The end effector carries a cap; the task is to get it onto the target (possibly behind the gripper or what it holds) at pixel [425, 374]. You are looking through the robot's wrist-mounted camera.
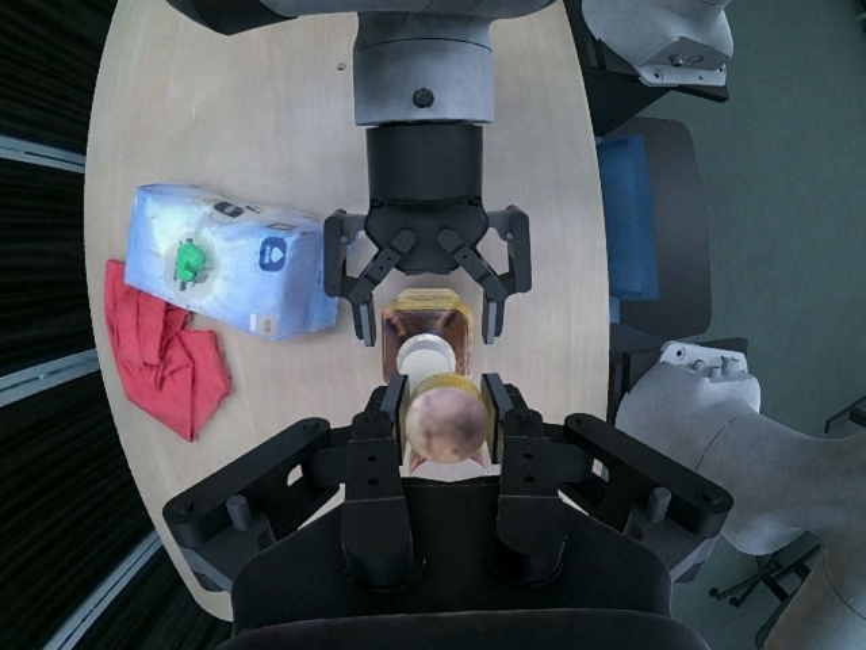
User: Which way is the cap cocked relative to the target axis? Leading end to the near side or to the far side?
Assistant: far side
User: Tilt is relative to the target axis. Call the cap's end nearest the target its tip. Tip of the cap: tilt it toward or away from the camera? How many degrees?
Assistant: Toward, 6°
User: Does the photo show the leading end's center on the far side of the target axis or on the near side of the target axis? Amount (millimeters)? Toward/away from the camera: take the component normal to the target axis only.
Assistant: far side, 8.0 mm
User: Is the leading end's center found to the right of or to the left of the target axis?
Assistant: right
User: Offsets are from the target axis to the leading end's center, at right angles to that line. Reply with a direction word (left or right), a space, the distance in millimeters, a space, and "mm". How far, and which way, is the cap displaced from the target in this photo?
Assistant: right 8.6 mm
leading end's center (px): (445, 409)
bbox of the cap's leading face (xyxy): [408, 372, 483, 444]
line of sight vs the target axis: 17°
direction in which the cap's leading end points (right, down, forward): [0.02, -0.06, 1.00]
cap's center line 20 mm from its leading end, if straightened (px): (447, 429)
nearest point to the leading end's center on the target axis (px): (424, 392)
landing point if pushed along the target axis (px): (443, 388)
